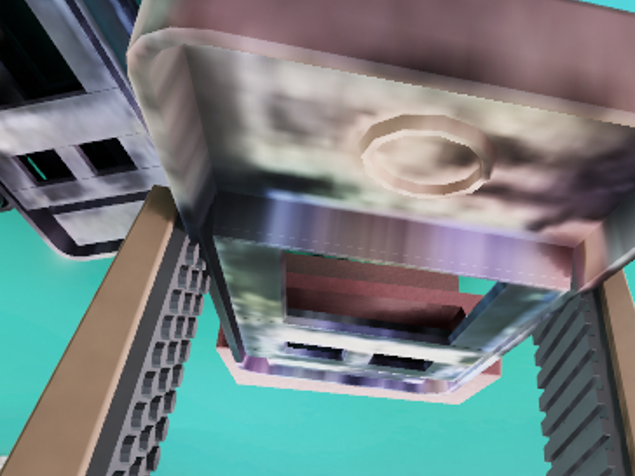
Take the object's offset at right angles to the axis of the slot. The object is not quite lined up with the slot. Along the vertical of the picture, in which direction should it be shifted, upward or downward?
Upward

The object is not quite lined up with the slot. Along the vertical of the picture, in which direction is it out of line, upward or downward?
Downward

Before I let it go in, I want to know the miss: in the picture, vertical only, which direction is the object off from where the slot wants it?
Down

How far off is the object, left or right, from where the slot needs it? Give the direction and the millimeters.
5 mm left

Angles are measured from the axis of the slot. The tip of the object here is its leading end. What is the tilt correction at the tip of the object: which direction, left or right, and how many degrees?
Right, 2°
